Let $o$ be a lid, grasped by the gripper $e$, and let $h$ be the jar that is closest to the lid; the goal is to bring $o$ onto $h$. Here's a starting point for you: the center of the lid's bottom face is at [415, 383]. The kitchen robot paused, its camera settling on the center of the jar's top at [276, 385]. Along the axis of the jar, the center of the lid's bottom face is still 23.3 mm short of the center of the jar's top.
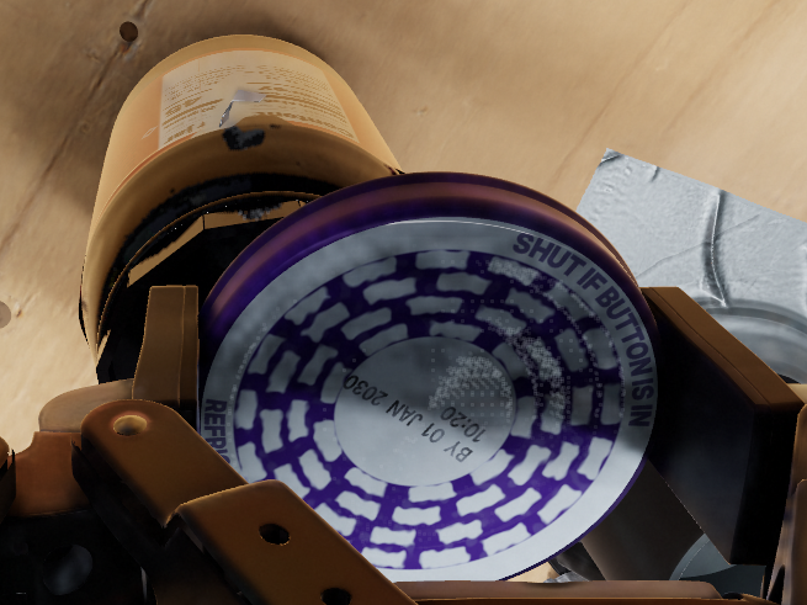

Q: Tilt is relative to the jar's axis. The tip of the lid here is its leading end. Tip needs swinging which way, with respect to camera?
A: Away from the camera.
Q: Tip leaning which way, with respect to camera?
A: Toward the camera.
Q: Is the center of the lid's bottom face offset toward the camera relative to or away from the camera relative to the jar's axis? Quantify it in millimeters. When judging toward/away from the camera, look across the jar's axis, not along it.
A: toward, 6.8 mm
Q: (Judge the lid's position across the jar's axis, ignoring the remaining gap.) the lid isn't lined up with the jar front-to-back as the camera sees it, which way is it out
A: forward, toward the camera
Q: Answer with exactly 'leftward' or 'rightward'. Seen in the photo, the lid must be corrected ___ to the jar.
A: leftward
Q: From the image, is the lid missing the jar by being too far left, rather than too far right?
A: No
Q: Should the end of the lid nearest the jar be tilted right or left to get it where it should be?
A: left
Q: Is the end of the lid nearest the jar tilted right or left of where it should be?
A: right
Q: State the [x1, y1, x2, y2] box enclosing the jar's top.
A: [99, 216, 454, 538]
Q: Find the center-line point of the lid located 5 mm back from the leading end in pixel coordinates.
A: [421, 404]
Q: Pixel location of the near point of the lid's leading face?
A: [362, 179]
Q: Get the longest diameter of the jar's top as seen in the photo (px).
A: 356 px
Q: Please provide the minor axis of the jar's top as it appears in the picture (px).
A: 317 px
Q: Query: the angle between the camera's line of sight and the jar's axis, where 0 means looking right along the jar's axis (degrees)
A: 28°
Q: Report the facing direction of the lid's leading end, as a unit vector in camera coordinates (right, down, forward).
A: [-0.01, -0.43, 0.90]
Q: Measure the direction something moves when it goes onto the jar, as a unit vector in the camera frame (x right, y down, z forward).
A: [-0.02, -0.34, 0.94]
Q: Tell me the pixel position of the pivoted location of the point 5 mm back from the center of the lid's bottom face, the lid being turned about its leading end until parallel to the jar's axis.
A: [422, 400]
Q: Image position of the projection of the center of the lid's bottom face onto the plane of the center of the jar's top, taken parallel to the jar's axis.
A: [386, 316]
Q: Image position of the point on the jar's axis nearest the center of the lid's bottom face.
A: [290, 460]
